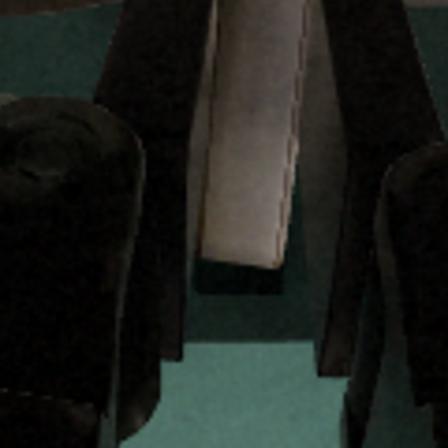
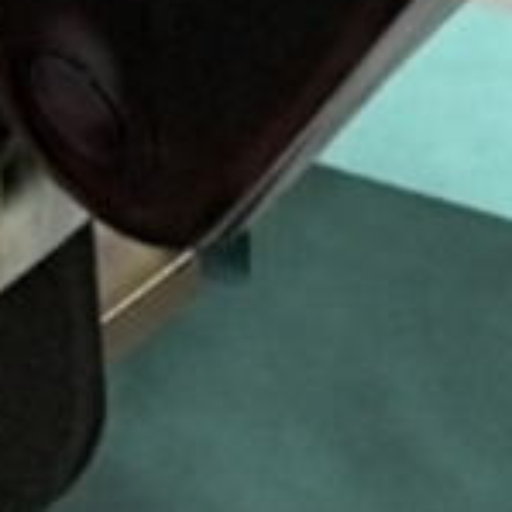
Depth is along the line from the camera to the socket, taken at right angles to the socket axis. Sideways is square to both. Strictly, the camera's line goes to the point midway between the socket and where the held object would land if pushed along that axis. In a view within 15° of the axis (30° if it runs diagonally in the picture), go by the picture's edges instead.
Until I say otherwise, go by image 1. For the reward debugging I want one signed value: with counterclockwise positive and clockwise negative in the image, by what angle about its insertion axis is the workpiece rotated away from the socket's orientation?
-11°
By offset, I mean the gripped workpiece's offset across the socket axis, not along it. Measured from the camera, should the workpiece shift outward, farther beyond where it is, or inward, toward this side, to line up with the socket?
Outward
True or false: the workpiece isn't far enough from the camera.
True
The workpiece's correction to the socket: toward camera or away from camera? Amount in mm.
Away from camera, 1.6 mm.
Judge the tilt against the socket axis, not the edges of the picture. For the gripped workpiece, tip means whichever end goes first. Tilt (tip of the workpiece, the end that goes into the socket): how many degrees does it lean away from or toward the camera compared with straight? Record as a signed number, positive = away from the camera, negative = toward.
-8°
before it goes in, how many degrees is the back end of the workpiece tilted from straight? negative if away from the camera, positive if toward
-8°
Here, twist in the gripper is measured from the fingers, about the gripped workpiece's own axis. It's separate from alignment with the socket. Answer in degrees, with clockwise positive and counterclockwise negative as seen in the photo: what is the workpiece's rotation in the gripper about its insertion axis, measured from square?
+6°
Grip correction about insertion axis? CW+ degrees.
-6°
